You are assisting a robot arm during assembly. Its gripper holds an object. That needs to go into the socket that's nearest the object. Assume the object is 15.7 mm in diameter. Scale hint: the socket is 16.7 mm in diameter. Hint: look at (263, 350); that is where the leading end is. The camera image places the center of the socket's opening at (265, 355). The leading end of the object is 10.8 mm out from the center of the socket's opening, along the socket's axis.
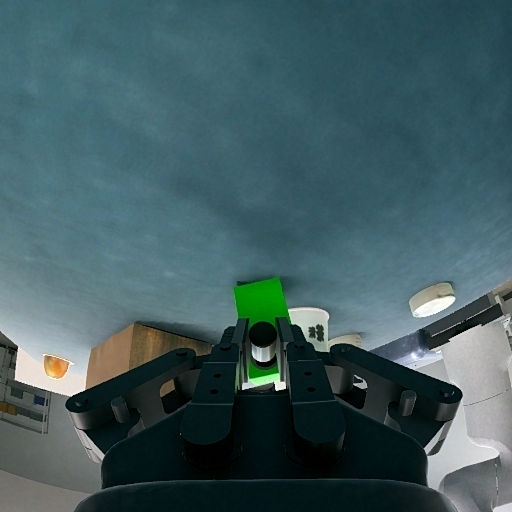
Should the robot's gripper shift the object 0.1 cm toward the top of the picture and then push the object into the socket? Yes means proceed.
No. That move goes the wrong way. Swing the object's tail end 4.5° left, pivoting on its leading end. Shift the object 0.1 cm toward the bottom of the picture. Then push it straight in.

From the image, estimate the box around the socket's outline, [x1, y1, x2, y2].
[252, 343, 277, 367]

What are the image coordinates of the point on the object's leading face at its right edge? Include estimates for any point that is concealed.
(275, 349)

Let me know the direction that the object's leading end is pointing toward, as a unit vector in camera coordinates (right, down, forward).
[0.03, 0.57, 0.82]

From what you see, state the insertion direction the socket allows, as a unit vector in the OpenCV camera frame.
[0.11, 0.57, 0.82]

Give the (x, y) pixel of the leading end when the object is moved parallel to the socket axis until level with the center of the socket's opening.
(264, 354)

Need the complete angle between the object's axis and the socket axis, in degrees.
4.5°
